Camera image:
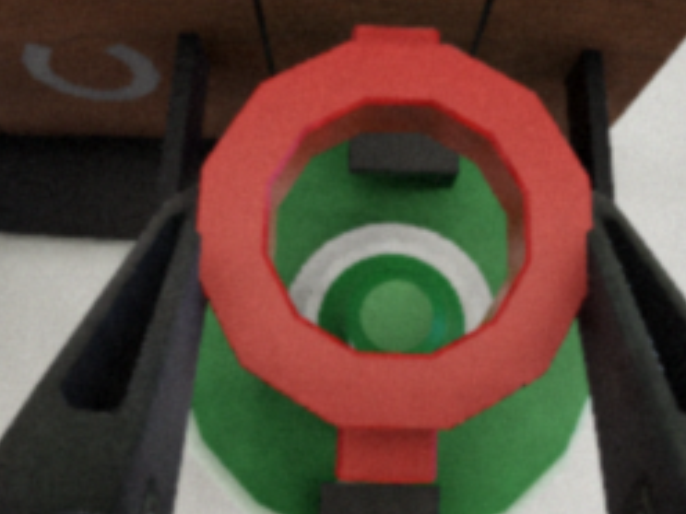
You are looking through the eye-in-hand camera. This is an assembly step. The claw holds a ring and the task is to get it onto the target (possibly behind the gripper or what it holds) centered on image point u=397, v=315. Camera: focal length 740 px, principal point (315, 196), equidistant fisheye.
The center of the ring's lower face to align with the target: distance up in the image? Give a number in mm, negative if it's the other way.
-10
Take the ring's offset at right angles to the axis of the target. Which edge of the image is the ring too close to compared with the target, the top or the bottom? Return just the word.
top
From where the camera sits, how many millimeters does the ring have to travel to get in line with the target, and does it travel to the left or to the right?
2 mm, to the right
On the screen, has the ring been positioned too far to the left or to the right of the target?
It has been positioned too far to the left.
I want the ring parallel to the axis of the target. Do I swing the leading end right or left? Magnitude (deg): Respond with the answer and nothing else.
0°
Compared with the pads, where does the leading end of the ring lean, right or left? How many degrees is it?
Left, 1°
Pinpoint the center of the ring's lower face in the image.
(392, 242)
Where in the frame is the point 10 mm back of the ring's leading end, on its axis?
(396, 228)
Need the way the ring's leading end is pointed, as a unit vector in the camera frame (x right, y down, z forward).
[0.03, 0.28, 0.96]
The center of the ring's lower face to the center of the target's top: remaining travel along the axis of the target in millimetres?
Hard to tell from nearly end-on: probably 15 to 30 mm. A look from the side would help.
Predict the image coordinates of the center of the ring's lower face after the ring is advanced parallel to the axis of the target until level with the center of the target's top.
(386, 264)
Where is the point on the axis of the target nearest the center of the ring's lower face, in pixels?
(404, 301)
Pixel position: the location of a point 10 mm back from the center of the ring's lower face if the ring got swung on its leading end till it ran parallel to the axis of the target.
(396, 228)
